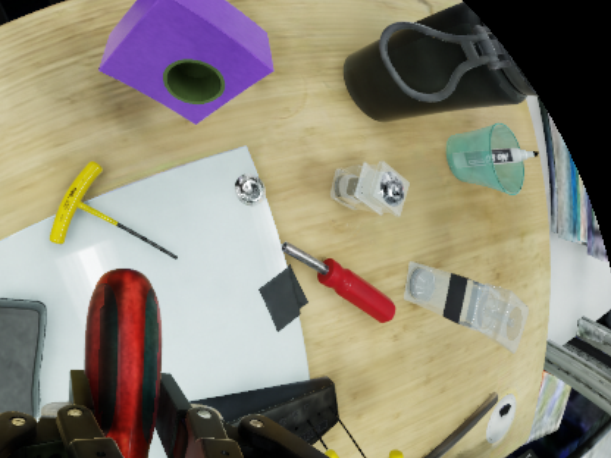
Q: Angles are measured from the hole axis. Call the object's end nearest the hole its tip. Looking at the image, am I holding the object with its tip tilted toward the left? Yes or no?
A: Yes
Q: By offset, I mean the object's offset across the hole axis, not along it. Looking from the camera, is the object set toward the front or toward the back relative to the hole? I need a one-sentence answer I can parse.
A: It is set toward the front.
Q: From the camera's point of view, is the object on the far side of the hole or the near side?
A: The near side
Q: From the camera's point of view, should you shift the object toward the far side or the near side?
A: The far side
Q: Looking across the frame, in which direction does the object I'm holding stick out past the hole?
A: To the left.
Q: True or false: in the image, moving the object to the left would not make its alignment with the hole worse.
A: False
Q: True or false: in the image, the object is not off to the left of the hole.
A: False
